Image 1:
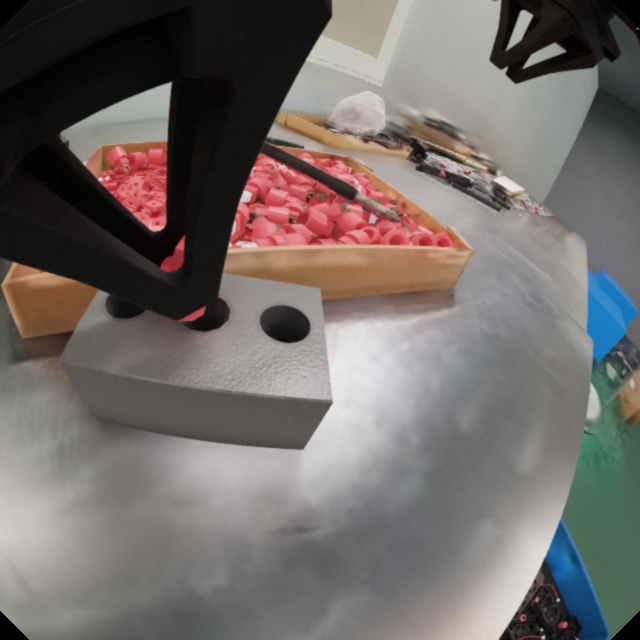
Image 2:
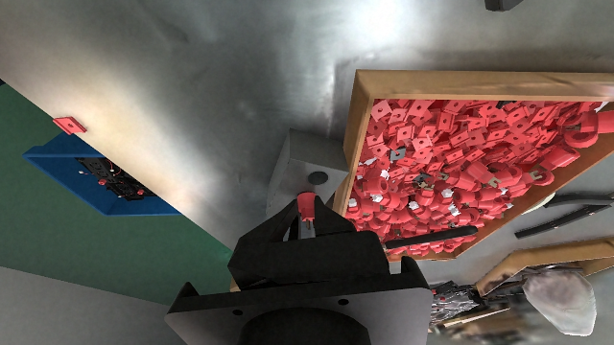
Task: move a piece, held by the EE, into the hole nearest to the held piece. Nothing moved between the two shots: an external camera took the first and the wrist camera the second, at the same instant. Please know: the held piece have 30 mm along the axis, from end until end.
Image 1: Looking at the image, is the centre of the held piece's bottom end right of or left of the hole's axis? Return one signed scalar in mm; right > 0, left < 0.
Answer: -8.1

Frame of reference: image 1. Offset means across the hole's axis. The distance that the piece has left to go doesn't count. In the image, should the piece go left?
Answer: No

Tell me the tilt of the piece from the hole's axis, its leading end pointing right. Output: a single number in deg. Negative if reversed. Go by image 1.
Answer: -15
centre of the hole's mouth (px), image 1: (203, 311)
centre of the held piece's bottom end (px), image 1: (179, 304)
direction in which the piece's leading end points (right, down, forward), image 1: [-0.46, 0.74, 0.49]
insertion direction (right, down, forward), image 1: [-0.26, 0.69, 0.67]
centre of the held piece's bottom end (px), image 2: (306, 195)
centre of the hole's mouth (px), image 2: (306, 197)
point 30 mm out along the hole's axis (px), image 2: (308, 226)
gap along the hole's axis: 4.1 mm
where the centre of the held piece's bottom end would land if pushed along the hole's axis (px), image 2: (306, 191)
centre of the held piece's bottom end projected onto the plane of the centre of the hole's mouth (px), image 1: (180, 313)

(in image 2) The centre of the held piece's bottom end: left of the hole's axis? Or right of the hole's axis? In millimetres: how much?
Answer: right, 0.6 mm
